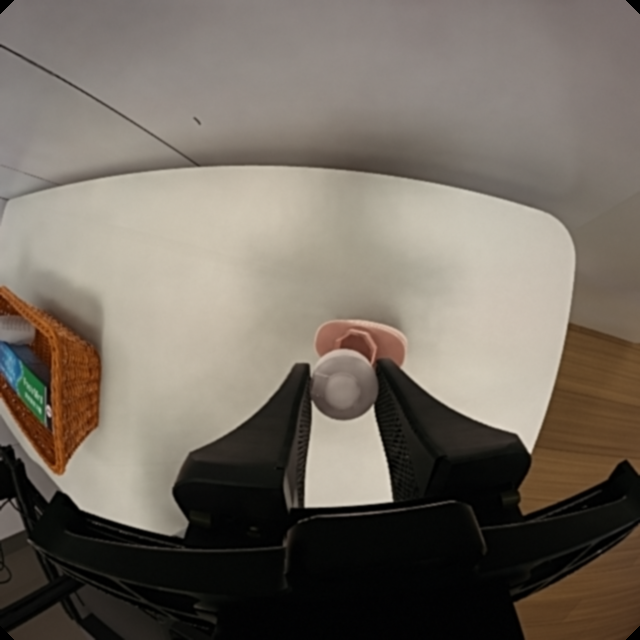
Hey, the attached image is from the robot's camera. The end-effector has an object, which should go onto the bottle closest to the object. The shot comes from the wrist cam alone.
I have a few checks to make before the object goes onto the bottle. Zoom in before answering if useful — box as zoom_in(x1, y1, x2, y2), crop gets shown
zoom_in(290, 320, 430, 460)
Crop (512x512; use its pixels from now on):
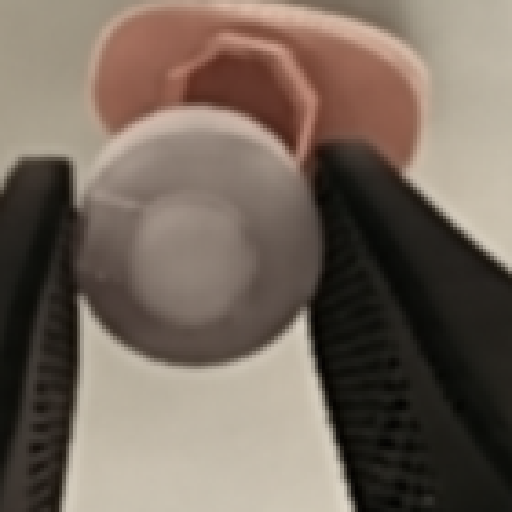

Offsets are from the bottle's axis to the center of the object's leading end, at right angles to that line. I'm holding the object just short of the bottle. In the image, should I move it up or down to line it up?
up

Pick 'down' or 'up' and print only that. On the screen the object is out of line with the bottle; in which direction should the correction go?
up

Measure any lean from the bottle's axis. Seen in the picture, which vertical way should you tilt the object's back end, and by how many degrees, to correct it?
Up, 5°

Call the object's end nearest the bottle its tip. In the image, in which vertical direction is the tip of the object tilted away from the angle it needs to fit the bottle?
Up

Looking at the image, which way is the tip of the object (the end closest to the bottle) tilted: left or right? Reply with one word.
left
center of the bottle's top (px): (225, 119)
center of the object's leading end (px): (194, 215)
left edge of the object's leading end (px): (80, 217)
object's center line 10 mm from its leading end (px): (197, 242)
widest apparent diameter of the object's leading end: 227 px
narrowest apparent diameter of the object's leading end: 216 px
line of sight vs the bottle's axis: 11 deg
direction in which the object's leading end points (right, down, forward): [0.05, -0.08, 1.00]

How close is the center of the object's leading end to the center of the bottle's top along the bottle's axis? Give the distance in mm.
Hard to tell from nearly end-on: roughly 7 to 21 mm. A look from the side would settle it.
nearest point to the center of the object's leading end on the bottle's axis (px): (210, 128)
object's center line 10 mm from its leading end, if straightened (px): (175, 233)
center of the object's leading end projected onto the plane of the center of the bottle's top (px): (210, 200)
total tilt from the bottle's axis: 14 deg
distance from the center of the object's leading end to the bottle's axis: 10.0 mm
